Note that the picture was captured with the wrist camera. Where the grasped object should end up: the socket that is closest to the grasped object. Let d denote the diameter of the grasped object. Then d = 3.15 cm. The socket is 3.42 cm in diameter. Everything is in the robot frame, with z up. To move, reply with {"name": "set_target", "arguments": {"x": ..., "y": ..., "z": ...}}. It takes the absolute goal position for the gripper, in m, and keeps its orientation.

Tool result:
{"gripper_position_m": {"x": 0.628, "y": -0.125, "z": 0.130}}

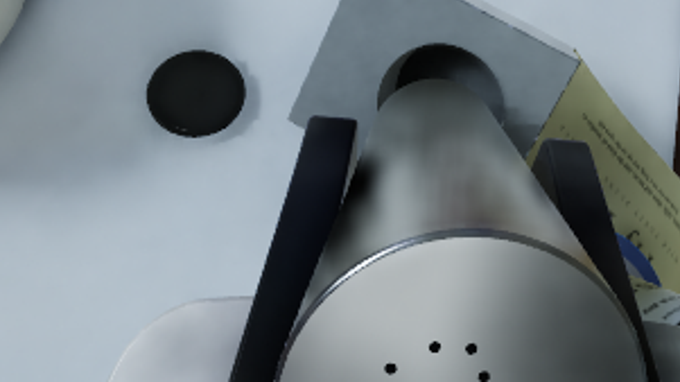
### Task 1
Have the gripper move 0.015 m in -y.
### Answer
{"name": "set_target", "arguments": {"x": 0.628, "y": -0.140, "z": 0.130}}
